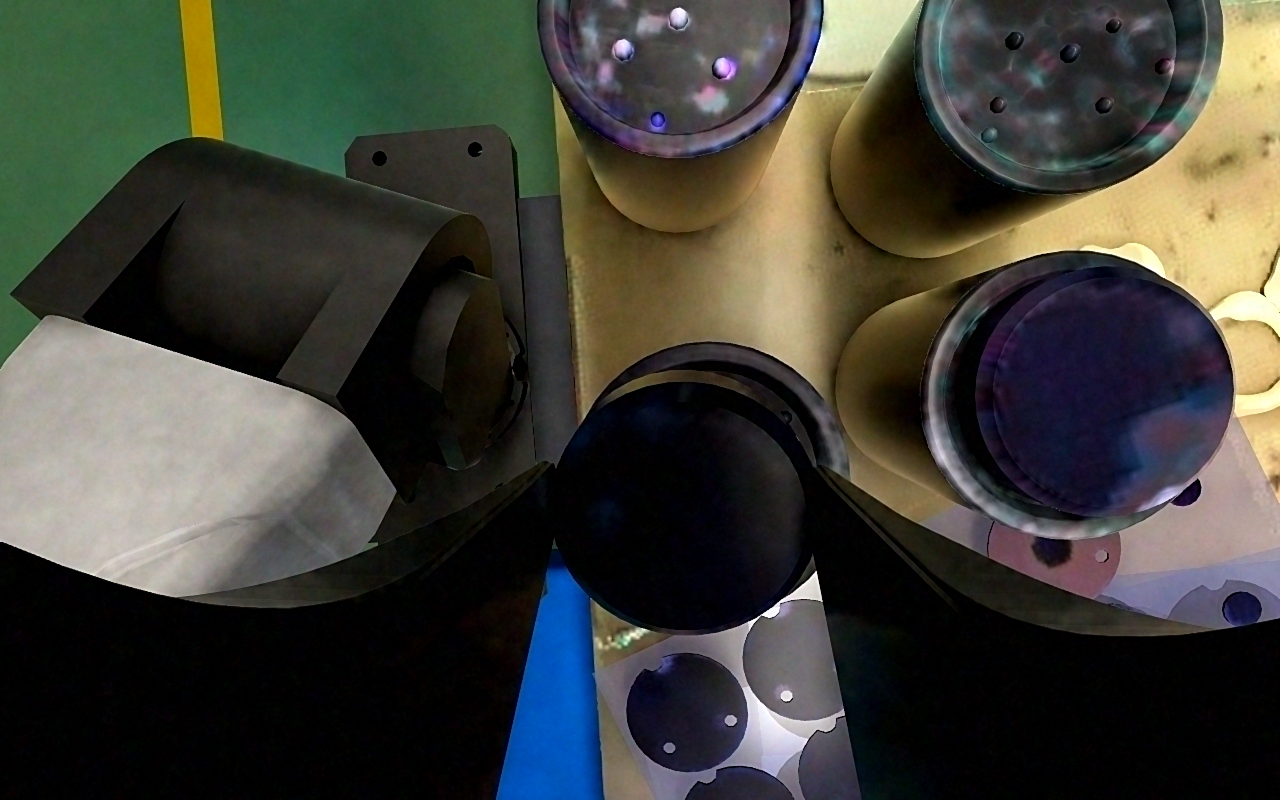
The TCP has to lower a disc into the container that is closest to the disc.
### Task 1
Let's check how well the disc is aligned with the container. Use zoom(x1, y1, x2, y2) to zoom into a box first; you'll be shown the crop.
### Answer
zoom(400, 220, 980, 800)
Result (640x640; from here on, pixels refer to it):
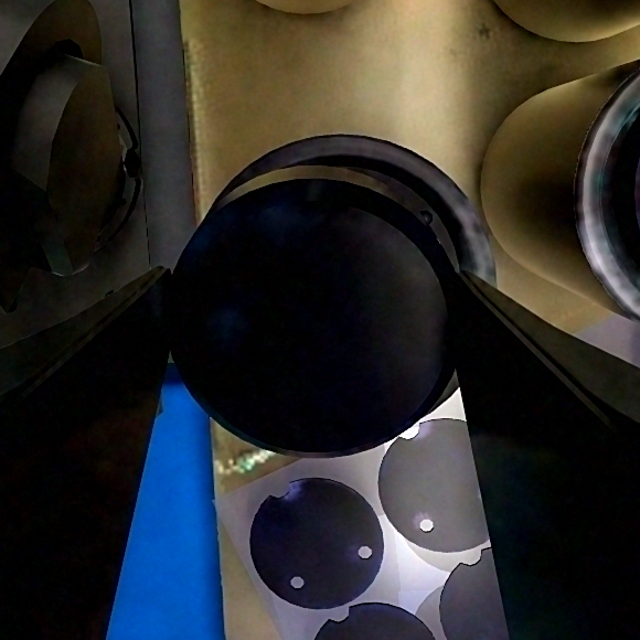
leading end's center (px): (313,299)
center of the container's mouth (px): (340,289)
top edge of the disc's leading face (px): (313,165)
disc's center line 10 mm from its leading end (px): (312,316)
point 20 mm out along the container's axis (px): (345,305)
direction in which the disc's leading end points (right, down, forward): [0.07, -0.22, 0.97]
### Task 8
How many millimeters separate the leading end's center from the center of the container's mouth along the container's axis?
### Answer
Hard to tell from nearly end-on: about 11 to 29 mm. A side view would settle it.
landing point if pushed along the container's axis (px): (312,288)
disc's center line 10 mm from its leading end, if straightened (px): (313,308)
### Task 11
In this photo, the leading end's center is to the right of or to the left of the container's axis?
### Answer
left
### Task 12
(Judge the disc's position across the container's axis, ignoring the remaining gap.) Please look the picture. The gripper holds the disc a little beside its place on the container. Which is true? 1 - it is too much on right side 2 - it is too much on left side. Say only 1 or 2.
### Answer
2
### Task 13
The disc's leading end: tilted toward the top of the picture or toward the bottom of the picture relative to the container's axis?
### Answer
up
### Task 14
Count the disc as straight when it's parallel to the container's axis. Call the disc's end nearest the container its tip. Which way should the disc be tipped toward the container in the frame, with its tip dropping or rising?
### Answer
dropping
